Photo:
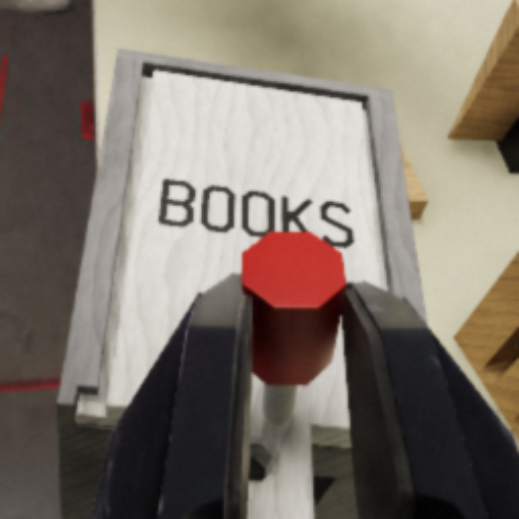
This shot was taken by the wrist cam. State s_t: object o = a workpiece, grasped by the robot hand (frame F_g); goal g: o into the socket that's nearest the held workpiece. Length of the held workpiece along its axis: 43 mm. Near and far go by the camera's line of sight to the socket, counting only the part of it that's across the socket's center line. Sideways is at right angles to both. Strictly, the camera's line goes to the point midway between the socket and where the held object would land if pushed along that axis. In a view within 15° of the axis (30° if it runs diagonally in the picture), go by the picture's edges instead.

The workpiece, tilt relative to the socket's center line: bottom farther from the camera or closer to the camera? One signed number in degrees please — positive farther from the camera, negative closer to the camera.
-1
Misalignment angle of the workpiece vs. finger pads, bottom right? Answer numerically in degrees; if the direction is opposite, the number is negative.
-3
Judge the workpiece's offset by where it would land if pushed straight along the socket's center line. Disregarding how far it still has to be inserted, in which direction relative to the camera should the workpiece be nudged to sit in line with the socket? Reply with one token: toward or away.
toward
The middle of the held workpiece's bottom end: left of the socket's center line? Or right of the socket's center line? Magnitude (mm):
0 mm
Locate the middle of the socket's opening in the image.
(254, 459)
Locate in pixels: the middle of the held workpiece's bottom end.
(276, 420)
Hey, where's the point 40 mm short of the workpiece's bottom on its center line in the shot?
(292, 280)
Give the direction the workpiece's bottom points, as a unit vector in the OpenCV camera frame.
[-0.03, 0.68, 0.73]
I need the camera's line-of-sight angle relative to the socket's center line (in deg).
25°
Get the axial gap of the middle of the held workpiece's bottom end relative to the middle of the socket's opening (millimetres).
3 mm
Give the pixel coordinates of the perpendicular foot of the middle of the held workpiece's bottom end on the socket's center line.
(257, 453)
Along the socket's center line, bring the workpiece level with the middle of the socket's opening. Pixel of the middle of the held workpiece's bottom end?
(273, 427)
